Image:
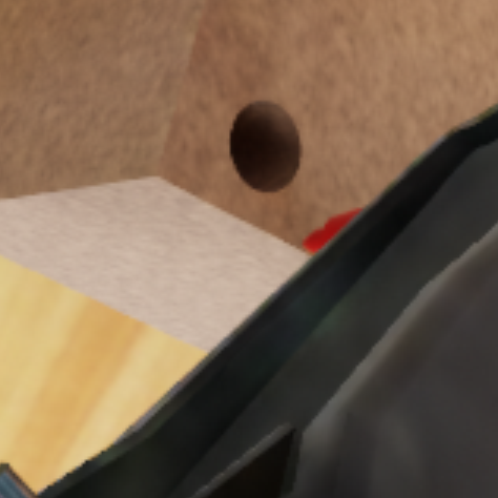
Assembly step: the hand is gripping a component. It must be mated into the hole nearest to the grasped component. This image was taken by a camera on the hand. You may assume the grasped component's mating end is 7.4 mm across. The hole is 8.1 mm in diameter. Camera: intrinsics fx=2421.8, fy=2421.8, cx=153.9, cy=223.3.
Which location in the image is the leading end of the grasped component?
(307, 243)
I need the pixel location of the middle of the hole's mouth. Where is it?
(265, 146)
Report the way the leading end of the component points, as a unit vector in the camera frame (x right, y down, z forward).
[-0.54, 0.07, 0.84]
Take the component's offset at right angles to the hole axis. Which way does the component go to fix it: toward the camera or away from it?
Toward the camera, 2 mm.
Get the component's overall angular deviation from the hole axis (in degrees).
4
